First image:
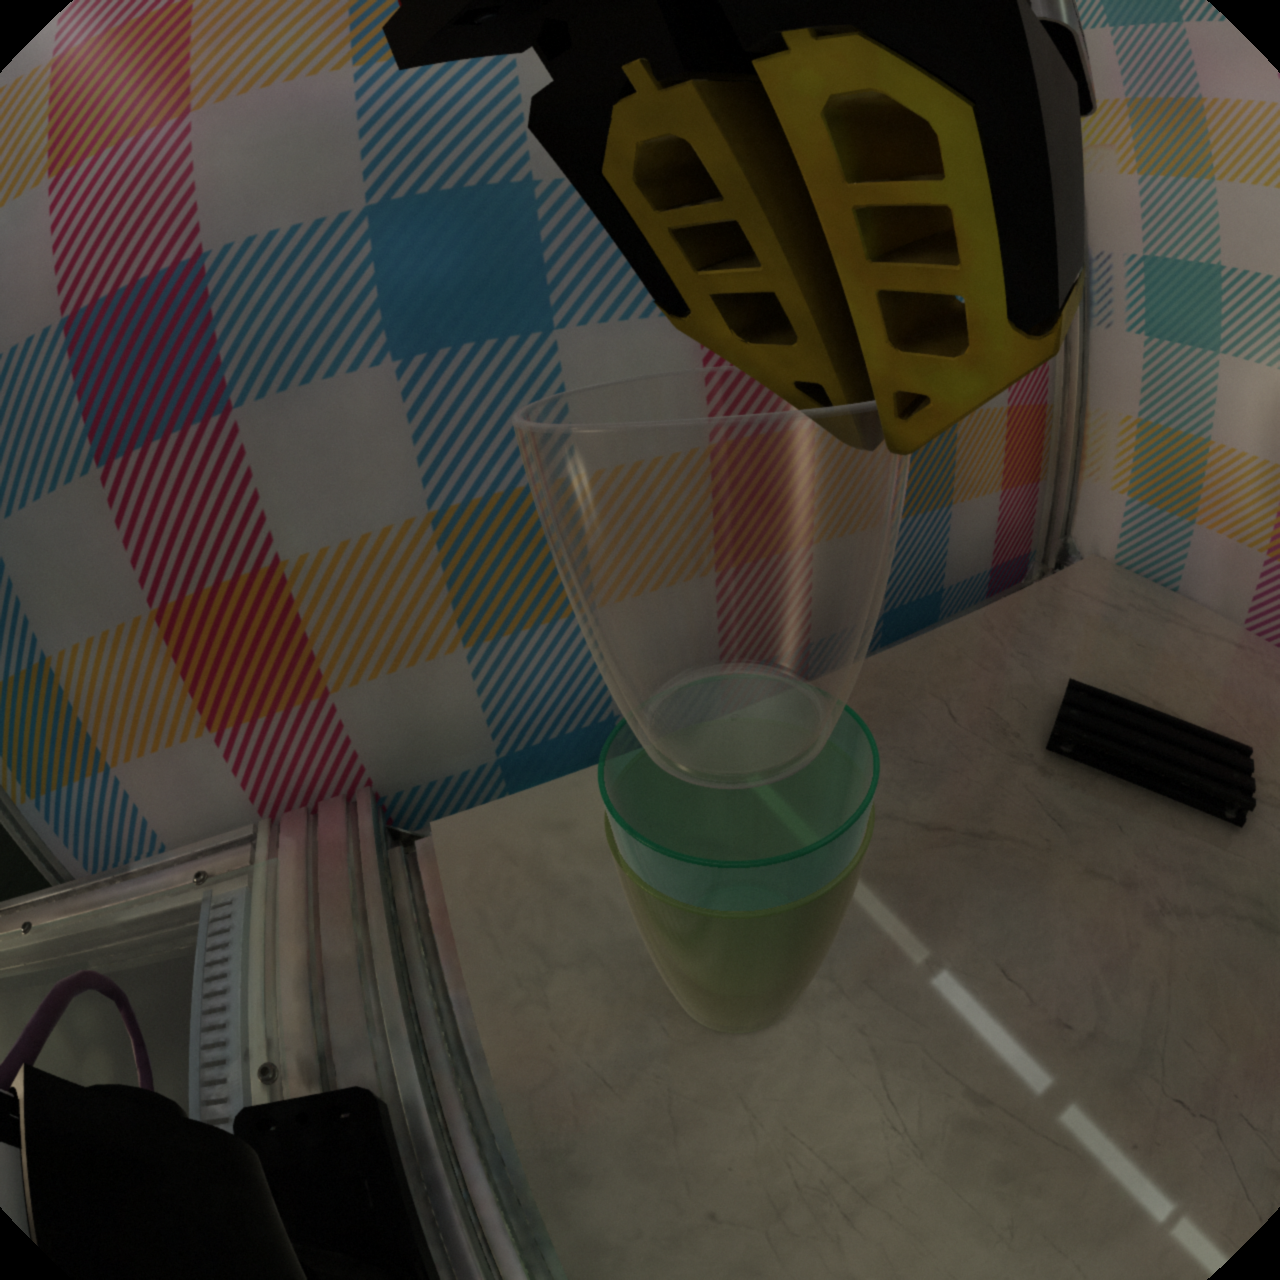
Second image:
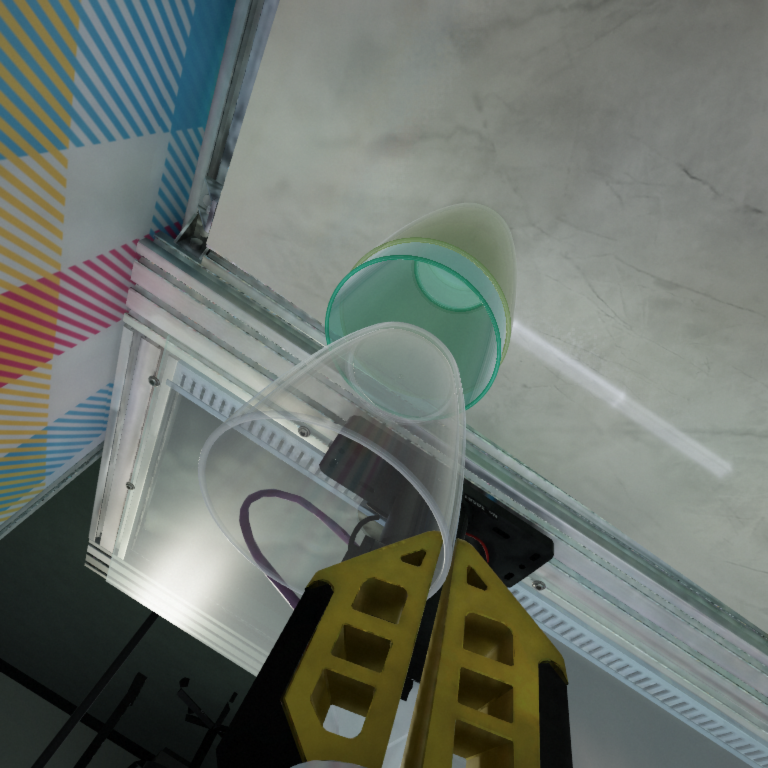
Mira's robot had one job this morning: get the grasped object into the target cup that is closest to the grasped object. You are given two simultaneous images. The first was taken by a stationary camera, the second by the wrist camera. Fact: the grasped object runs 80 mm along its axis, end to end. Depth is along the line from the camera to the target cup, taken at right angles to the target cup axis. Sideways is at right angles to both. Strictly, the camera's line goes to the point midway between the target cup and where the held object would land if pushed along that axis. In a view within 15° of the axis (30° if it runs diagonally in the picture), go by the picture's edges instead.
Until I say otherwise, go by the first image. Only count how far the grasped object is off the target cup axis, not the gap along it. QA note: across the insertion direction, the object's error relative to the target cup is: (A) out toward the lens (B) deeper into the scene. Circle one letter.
A
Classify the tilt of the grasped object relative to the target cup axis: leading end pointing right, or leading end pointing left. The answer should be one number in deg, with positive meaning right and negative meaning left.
0
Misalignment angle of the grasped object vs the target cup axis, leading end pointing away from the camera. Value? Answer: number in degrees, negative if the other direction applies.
0
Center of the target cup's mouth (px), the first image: (738, 753)
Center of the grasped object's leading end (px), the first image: (734, 722)
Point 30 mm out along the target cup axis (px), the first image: (735, 661)
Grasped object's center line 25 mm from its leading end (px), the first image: (730, 635)
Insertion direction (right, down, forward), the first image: [0.12, 0.85, 0.51]
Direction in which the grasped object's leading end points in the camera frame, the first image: [0.13, 0.85, 0.51]
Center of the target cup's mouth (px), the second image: (408, 345)
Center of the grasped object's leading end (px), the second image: (402, 374)
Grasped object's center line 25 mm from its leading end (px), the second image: (381, 410)
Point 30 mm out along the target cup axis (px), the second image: (385, 382)
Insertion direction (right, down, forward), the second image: [0.32, -0.52, 0.79]
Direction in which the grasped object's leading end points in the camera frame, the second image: [0.32, -0.53, 0.78]
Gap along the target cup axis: 15.5 mm
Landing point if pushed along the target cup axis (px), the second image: (412, 356)
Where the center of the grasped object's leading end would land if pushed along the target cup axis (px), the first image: (736, 767)
